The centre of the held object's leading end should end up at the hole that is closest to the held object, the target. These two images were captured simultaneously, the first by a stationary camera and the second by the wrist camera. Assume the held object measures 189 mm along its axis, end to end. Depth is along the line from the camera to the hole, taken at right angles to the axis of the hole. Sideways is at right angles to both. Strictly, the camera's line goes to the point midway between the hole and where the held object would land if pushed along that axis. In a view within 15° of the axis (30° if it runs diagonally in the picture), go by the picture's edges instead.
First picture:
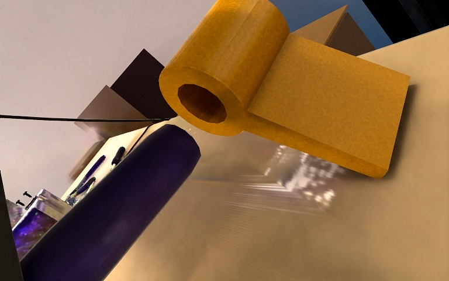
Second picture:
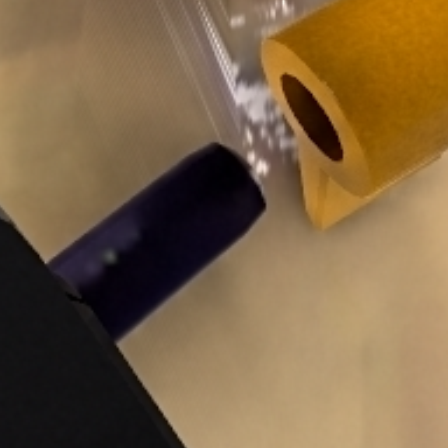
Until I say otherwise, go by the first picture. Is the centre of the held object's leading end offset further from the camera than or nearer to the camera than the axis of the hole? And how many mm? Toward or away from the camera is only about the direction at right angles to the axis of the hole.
Nearer, 3 mm
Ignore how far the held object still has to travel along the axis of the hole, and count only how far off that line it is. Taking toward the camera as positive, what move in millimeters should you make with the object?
-3 mm
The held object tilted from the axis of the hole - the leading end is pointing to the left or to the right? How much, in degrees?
Right, 8°
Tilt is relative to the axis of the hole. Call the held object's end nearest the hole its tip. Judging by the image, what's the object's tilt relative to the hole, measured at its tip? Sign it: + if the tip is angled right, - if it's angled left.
8°
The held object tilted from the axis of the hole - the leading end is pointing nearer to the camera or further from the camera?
Further
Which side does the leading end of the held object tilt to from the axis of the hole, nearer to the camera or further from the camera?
Further
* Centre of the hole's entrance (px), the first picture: [201, 104]
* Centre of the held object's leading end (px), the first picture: [183, 139]
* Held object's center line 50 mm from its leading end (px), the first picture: [89, 243]
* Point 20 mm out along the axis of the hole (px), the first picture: [178, 140]
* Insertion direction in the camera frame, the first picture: [0.43, -0.77, 0.46]
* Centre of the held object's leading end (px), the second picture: [245, 170]
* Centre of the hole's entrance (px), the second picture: [310, 117]
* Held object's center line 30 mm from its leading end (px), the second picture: [143, 249]
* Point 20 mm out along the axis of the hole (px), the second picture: [239, 158]
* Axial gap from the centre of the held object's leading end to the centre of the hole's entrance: 20 mm
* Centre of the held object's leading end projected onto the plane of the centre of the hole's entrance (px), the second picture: [315, 128]
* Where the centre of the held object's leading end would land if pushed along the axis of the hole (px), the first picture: [206, 103]
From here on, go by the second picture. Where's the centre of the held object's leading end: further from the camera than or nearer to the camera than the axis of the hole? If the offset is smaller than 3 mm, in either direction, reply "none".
none
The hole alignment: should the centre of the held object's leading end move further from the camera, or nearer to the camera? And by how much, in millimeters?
Nearer, 1 mm
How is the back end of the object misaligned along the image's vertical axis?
Tilted down
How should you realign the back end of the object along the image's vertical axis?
Tilt it up
